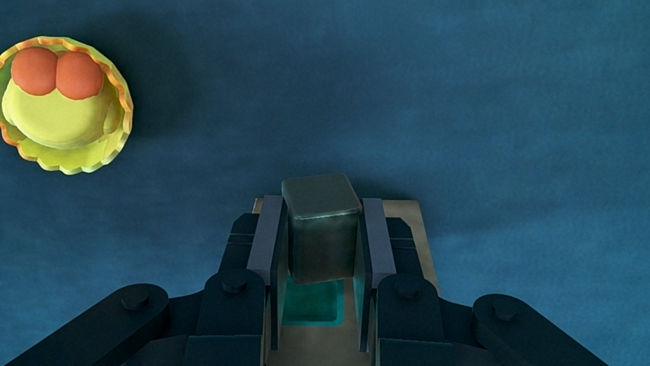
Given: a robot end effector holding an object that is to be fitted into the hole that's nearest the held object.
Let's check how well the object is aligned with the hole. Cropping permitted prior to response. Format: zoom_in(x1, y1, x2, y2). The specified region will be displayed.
zoom_in(190, 150, 400, 360)
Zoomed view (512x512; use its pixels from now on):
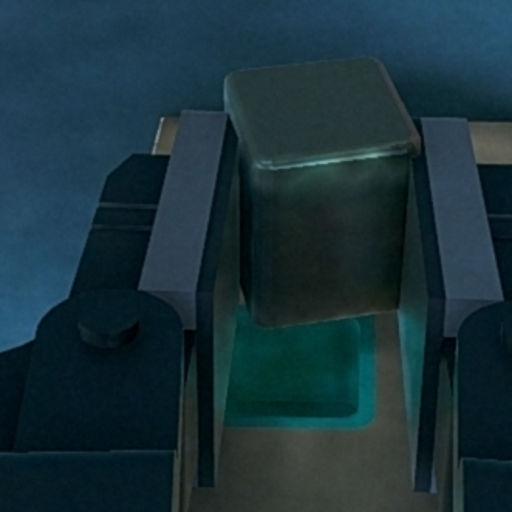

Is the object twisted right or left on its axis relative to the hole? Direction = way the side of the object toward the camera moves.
Right

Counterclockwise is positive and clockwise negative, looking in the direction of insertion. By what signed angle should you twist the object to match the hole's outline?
-15.4°

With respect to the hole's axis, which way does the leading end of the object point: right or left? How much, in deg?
Left, 1.3°

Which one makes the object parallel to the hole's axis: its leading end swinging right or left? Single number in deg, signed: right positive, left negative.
1.3

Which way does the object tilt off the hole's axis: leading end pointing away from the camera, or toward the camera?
Away

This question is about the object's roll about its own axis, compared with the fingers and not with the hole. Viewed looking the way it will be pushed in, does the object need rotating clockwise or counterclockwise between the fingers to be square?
clockwise

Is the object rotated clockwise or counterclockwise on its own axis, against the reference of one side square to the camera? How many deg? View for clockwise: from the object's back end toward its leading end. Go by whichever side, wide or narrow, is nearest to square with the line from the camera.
Counterclockwise, 14.6°
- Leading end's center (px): [314, 271]
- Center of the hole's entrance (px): [278, 362]
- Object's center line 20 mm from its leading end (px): [319, 127]
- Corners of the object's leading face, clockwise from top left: [222, 232], [370, 212], [413, 312], [253, 335]
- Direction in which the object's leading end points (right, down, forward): [-0.03, 0.84, 0.54]
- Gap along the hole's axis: 13.0 mm
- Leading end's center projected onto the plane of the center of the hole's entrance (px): [314, 362]
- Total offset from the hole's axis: 4.3 mm
